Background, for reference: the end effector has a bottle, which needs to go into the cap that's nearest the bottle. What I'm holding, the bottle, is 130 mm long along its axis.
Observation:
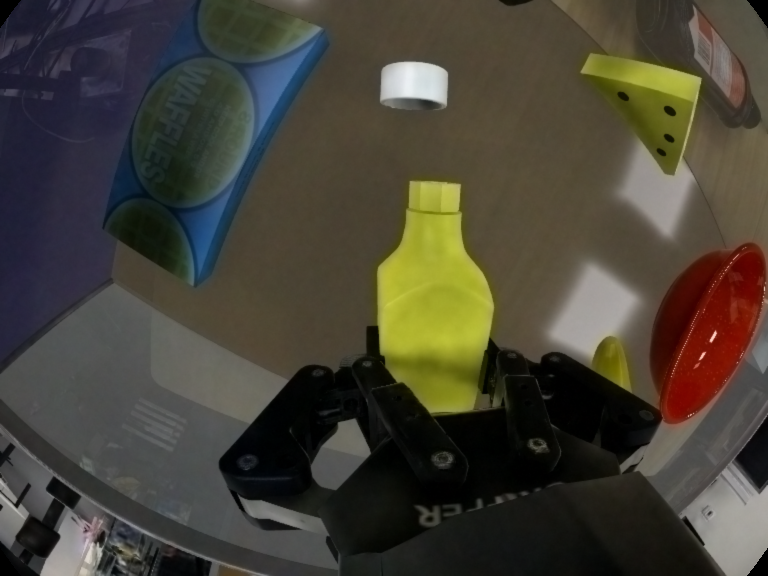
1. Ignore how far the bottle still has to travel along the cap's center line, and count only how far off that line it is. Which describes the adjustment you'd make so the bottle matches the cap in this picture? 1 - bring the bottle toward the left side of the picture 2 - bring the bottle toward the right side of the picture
1
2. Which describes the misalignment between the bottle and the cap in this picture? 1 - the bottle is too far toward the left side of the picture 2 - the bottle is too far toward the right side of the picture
2
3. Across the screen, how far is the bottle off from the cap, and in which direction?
10.4 mm to the right
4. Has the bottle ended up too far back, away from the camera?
Yes
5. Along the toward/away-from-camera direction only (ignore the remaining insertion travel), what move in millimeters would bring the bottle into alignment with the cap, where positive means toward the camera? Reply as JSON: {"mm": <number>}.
{"mm": 3.7}
